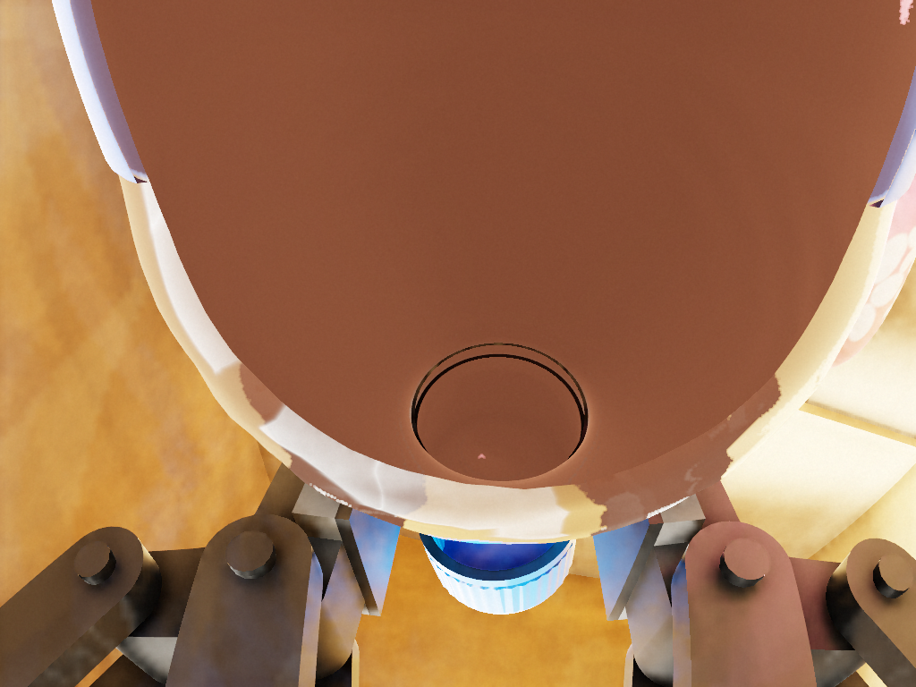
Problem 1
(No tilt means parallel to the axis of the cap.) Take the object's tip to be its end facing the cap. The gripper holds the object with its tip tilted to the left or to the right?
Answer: The tip is tilted to the left.

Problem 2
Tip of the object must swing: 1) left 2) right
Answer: 2

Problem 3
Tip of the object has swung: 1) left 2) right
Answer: 1

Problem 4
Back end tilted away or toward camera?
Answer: toward

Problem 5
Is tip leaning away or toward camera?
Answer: away

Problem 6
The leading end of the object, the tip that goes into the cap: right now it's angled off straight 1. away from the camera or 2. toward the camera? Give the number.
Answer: 1

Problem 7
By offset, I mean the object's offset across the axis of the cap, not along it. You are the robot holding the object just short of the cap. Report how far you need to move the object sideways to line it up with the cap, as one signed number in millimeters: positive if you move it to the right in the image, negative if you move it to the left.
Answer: -0.7 mm

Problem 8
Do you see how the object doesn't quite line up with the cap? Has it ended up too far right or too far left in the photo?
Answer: It's ended up too far right.

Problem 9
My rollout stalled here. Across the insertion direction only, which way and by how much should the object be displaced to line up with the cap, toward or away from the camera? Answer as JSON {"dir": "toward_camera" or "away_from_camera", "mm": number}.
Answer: {"dir": "toward_camera", "mm": 3.5}

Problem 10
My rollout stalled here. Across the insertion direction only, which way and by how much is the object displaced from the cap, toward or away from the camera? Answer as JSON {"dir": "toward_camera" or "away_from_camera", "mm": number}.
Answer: {"dir": "away_from_camera", "mm": 3.5}
